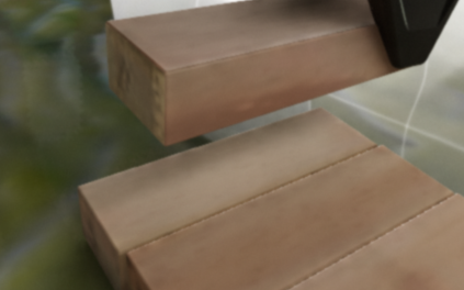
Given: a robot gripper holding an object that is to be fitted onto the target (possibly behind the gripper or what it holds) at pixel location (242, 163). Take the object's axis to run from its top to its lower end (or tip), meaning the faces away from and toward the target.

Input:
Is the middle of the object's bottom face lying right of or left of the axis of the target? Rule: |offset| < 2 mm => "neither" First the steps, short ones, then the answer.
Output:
Lower end at [284, 74], target at [242, 163]
Gap along the axis ≈ 24.6 mm
Pushed straight on, it lands at [274, 160]
Its miss has a component of 31.6 px right
Scale that way ≈ 3.94 px/mm
Offset = 31.6 / 3.94 = 8.0 mm
So: right
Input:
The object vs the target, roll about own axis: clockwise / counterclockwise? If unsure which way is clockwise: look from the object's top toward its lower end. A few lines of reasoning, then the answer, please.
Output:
Across its lower end, its midline runs from [134, 115] to [387, 46]
Matched to the target, that would run from [131, 113] to [390, 47]
So it's rolled about 2° counterclockwise
So: counterclockwise
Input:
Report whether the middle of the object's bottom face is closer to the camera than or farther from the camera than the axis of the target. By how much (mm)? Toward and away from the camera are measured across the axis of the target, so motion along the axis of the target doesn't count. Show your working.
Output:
Lower end at [284, 74], target at [242, 163]
Gap along the axis ≈ 24.6 mm
Pushed straight on, it lands at [274, 160]
Its miss has a component of 5.9 px farther from the camera
Scale that way ≈ 2.36 px/mm
Offset = 5.9 / 2.36 = 2.5 mm
So: farther, 2.5 mm
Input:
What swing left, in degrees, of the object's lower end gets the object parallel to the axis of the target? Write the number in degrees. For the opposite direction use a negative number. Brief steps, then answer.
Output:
Lower end at [284, 74]
10 mm back along its center line: [289, 34]
If it were straight, that would be at [288, 34]
The difference has a component of 1.0 px right
At about 4.47 px/mm, that's 1.0 / 4.47 = 0.2 mm
Its top leans asin(0.2 / 10) = 1° that way, so its lower end points left
So: -1
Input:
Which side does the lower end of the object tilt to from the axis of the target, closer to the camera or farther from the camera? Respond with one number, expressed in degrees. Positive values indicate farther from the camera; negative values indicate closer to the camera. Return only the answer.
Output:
0
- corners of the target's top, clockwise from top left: [74, 185], [321, 105], [380, 145], [117, 256]
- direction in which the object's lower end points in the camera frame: [-0.11, 0.87, 0.49]
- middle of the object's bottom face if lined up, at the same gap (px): [249, 76]
